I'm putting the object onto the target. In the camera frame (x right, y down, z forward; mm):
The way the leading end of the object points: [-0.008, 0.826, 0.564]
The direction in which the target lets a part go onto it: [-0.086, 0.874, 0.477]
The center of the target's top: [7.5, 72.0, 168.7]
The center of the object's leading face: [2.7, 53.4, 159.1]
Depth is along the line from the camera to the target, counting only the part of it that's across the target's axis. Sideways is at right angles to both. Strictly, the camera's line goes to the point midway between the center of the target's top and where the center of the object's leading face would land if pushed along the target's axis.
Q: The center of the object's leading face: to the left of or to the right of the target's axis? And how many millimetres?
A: 7 mm left
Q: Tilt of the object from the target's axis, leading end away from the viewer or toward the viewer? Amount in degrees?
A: 6 deg away
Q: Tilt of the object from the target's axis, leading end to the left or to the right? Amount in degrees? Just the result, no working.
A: 4 deg right
